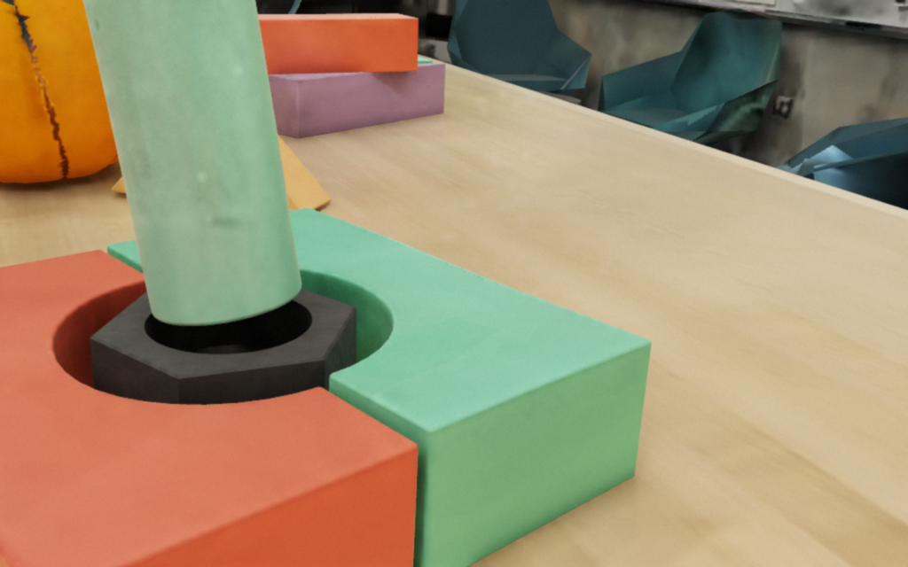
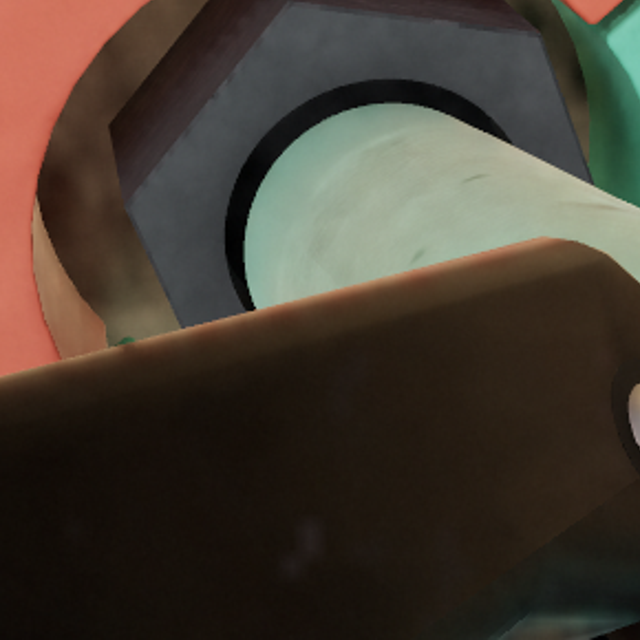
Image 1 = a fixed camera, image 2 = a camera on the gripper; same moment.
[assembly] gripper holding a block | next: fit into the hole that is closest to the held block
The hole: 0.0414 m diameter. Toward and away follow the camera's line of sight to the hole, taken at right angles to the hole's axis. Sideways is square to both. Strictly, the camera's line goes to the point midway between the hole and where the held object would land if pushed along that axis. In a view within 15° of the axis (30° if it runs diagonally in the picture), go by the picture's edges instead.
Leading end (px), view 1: (228, 300)
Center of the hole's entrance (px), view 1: (229, 320)
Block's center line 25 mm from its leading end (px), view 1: (209, 204)
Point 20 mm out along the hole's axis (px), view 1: (226, 245)
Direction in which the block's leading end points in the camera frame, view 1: [0.11, 0.94, 0.31]
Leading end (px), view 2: (386, 244)
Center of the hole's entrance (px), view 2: (382, 230)
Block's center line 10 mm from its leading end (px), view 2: (404, 259)
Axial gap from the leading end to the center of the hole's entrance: 5.6 mm
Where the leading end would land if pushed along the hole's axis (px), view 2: (378, 230)
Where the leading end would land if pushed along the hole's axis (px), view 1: (229, 321)

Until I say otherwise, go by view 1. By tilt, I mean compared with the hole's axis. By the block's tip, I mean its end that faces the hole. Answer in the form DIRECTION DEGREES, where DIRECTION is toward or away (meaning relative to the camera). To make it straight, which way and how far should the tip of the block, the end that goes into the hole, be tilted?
away 4

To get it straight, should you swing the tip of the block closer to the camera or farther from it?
farther

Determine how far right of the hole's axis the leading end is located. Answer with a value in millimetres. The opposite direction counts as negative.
-0.1

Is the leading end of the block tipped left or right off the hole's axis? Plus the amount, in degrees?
8 degrees right

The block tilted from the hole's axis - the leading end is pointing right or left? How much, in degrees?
8 degrees right

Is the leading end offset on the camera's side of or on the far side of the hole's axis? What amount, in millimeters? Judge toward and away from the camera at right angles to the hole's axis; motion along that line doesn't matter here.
0.6 mm to the camera's side
